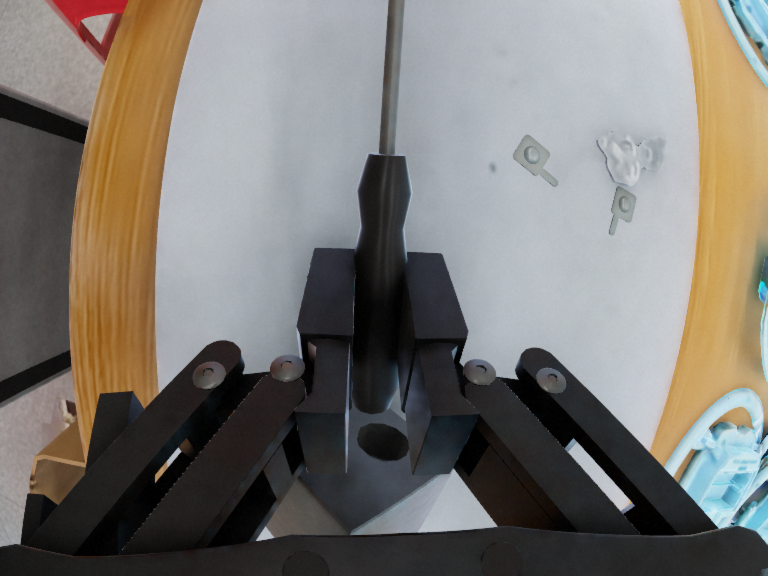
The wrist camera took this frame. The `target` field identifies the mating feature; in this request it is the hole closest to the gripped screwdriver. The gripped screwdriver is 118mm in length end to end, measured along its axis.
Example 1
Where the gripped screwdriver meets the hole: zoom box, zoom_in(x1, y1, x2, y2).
zoom_in(210, 260, 480, 530)
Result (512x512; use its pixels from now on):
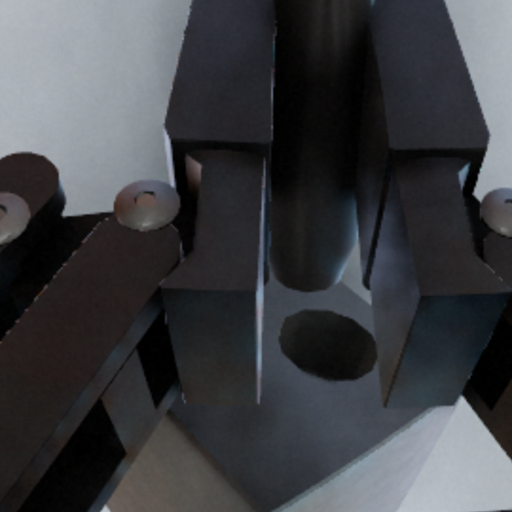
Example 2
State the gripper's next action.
Swing the gripped screwdriver's tail end 10 degrees to the right and 7 degrees further from the camera, pivoting on its leading end. Move the gripped screwdriver 0.0050 m to the right and 0.0026 m further from the camera. Then push it straight in.
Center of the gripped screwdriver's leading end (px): (306, 274)
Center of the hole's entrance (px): (328, 343)
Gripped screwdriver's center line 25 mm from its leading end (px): (318, 72)
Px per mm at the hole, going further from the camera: 5.3
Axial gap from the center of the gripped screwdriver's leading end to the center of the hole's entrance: 0.0110 m
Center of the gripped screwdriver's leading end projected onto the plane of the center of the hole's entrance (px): (285, 344)
